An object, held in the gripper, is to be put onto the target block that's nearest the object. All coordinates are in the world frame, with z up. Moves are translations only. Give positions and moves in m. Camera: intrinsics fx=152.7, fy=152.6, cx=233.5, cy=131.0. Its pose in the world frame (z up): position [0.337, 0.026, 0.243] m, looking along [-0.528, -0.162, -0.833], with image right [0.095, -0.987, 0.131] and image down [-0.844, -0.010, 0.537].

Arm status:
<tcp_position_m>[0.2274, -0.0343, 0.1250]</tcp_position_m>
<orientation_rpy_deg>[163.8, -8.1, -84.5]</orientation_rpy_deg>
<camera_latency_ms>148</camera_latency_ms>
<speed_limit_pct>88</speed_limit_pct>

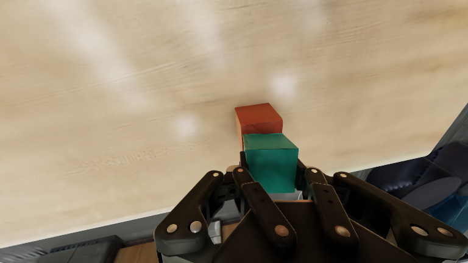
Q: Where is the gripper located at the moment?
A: [0.2274, -0.0343, 0.1250]
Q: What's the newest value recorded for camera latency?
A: 148 ms
